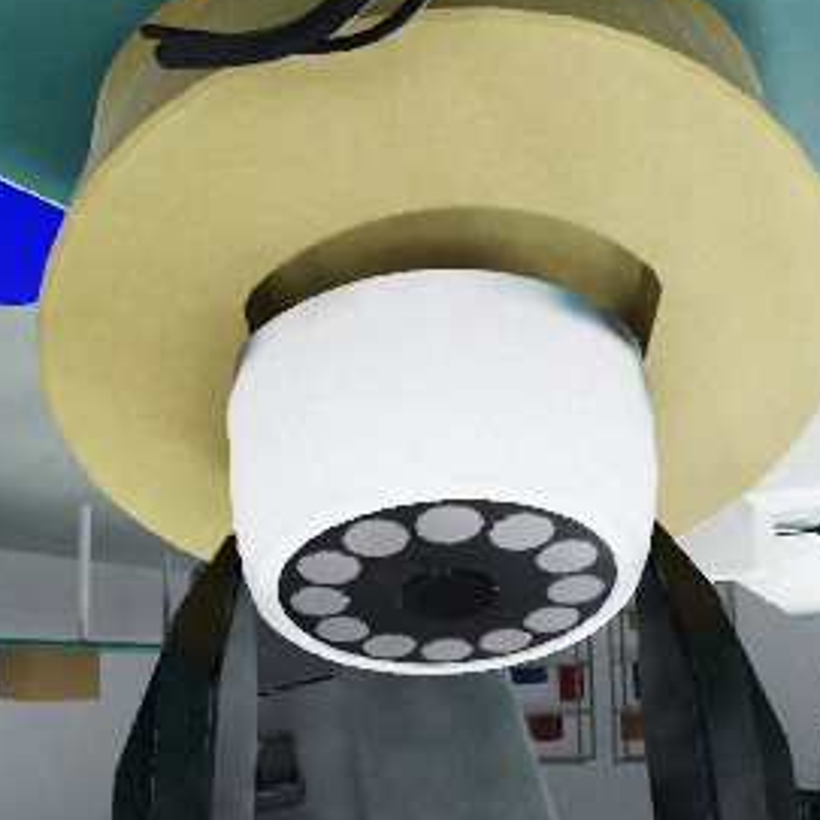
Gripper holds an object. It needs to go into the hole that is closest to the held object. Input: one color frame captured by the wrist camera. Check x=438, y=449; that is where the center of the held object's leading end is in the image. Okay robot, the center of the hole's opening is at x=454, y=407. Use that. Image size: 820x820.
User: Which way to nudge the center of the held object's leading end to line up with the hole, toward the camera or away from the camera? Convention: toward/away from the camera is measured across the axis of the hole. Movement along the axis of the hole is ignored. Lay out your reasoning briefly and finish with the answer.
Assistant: Leading end at x=438, y=449, hole at x=454, y=407
Gap along the axis ≈ 3.3 mm
Pushed straight in, it lands at x=436, y=434
Its miss has a component of 25.3 px away from the camera
Scale that way ≈ 3.71 px/mm
Offset = 25.3 / 3.71 = 6.8 mm
So: toward
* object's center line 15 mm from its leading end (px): x=443, y=521
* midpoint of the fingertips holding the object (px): x=443, y=531
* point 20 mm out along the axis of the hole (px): x=465, y=504
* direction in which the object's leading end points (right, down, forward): [-0.03, -0.84, 0.54]
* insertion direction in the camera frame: [-0.04, -0.84, 0.54]
